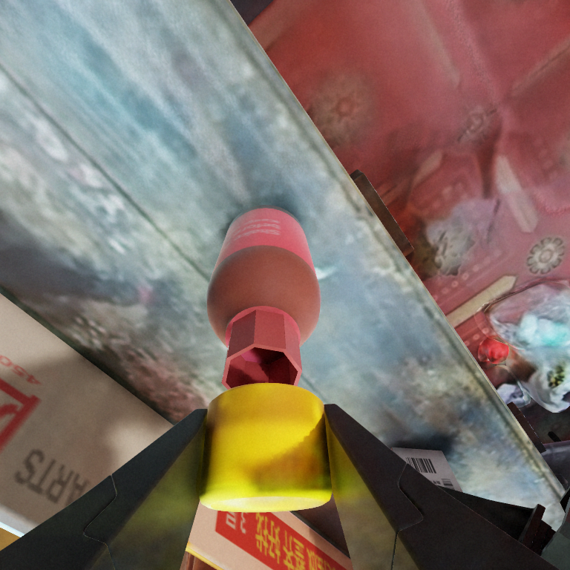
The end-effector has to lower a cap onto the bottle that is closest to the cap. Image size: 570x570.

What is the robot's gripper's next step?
Tilt the cap's tail end 26 degrees nearer to the camera, pivoting on its leading end. Shift the cap 1.7 mm to the left and 5.7 mm further from the camera. Then push it straight on.

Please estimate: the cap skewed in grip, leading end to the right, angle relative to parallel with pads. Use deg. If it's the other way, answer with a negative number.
0
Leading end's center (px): (266, 402)
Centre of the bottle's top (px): (261, 376)
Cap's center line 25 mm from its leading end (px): (266, 498)
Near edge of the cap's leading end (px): (267, 380)
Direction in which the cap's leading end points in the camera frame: [-0.03, -0.79, 0.61]
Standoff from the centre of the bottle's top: 18.4 mm
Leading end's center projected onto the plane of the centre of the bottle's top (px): (266, 364)
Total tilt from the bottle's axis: 26 degrees
